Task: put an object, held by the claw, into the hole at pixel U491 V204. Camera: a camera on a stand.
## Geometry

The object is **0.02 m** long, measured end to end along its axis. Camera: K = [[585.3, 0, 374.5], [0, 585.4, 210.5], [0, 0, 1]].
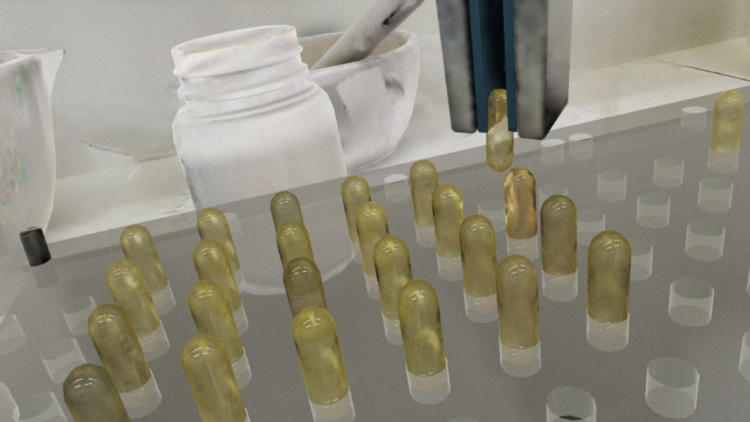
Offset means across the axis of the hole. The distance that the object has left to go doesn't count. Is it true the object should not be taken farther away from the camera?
Yes

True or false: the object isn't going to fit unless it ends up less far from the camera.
True

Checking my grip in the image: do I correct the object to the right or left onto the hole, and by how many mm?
Left, 2.2 mm

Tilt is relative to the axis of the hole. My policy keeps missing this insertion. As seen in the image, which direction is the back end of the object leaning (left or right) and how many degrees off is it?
Right, 4 degrees

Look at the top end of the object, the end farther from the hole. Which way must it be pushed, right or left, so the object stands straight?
Left
